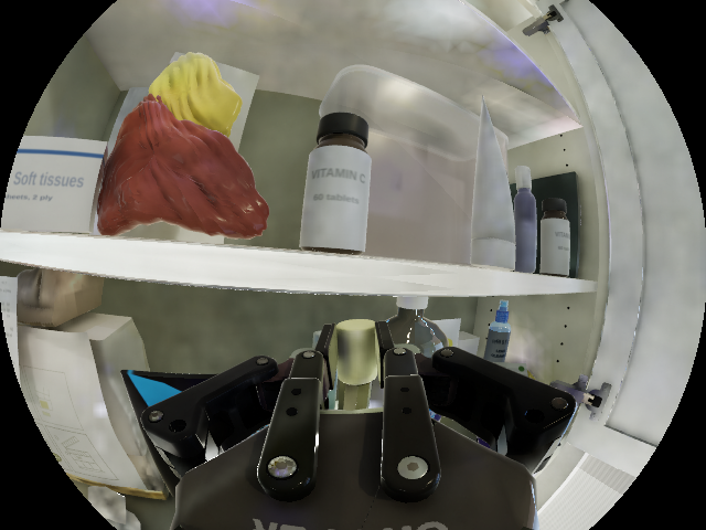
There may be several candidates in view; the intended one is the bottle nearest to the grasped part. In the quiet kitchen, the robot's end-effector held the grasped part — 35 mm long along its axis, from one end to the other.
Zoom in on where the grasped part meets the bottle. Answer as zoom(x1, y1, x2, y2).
zoom(310, 290, 430, 410)
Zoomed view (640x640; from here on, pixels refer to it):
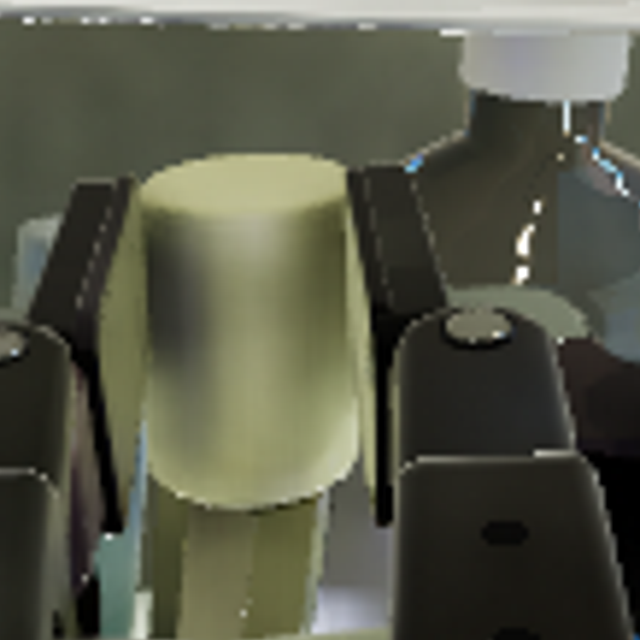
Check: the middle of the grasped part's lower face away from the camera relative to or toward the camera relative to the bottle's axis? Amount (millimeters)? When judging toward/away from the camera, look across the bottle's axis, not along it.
toward, 2.0 mm
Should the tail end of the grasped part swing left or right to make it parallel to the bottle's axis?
right
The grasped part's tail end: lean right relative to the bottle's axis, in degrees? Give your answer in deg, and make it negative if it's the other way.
-7
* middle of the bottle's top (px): (246, 472)
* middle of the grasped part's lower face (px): (253, 459)
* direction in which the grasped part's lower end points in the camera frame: [0.04, 1.00, 0.04]
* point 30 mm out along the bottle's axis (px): (269, 238)
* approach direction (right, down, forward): [-0.08, 1.00, 0.01]
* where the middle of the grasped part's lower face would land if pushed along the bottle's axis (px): (251, 480)
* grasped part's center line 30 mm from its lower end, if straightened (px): (276, 220)
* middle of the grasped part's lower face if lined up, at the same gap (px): (248, 452)
